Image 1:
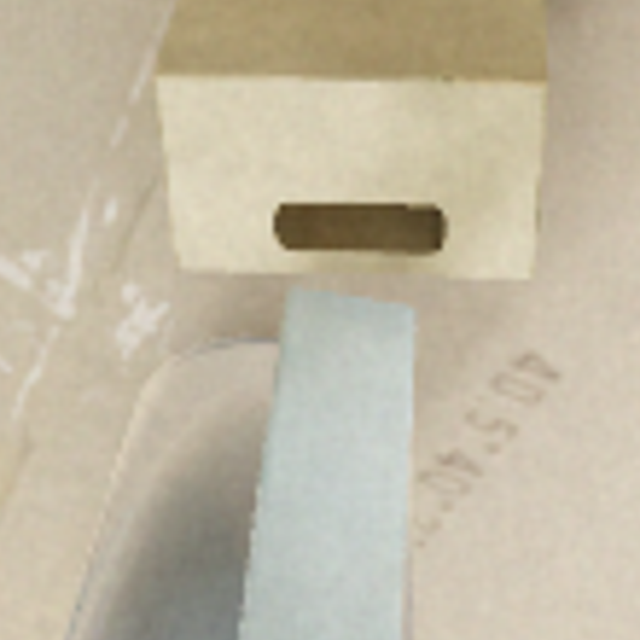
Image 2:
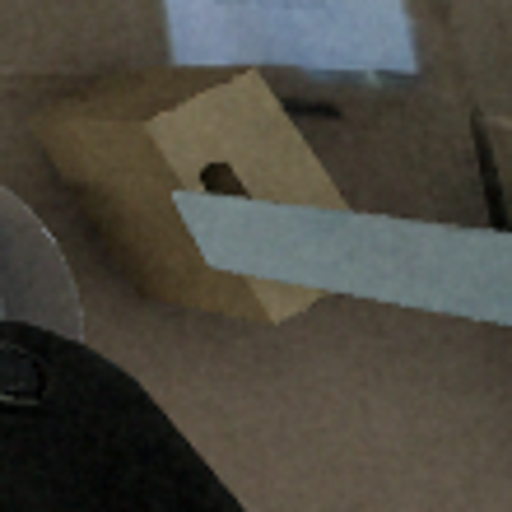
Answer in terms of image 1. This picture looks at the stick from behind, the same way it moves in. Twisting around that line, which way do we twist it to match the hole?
Counterclockwise.
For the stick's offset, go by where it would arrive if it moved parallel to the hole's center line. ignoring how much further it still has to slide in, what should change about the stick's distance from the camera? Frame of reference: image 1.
make it closer
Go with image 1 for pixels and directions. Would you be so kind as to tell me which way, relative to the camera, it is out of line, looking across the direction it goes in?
Away from the camera
